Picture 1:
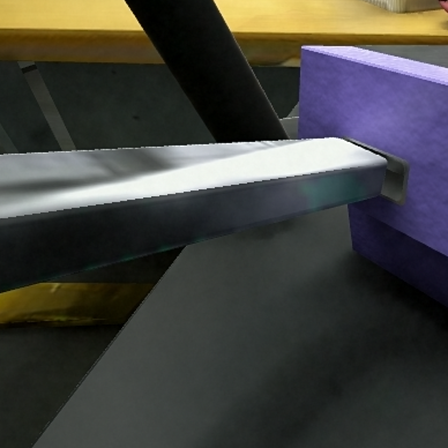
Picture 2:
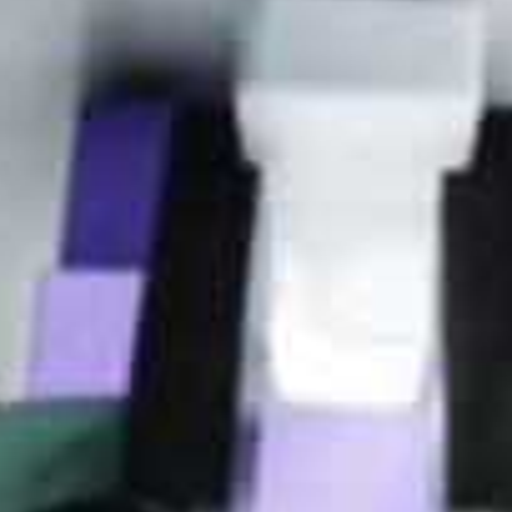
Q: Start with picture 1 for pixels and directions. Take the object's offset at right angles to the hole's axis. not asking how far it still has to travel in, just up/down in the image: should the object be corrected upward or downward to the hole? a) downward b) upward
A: a

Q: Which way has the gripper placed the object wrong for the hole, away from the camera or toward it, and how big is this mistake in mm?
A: Away from the camera, 1.7 mm.

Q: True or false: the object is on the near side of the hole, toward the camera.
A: False

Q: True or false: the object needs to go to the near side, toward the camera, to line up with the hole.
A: True

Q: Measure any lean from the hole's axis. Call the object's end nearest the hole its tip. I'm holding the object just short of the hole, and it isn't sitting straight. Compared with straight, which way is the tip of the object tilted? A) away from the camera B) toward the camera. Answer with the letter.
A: A

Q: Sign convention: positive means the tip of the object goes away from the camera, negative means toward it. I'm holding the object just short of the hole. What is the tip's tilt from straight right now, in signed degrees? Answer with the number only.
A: 6.2

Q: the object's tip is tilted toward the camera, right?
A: no

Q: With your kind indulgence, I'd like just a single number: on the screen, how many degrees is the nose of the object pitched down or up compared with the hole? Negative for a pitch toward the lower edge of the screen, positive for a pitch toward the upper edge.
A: -6.9°

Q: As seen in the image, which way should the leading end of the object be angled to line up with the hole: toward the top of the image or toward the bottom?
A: top

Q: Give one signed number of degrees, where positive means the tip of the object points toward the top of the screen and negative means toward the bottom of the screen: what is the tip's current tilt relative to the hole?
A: -6.9
